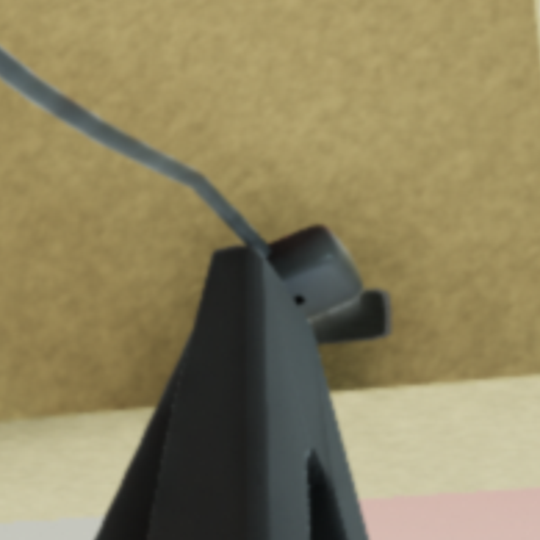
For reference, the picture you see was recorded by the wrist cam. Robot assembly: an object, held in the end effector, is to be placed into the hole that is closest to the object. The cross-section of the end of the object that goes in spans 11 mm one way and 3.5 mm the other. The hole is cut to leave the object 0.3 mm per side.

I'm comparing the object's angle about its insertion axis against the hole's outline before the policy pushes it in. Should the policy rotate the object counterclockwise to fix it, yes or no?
No.
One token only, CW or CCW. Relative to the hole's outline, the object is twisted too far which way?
CCW
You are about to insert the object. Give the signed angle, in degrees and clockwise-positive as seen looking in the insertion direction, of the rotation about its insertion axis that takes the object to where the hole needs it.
+18°
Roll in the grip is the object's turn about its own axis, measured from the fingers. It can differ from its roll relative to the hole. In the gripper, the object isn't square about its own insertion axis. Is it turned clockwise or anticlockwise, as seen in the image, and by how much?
anticlockwise, 16°
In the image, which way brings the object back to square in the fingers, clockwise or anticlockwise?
clockwise
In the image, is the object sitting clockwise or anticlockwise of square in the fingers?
anticlockwise
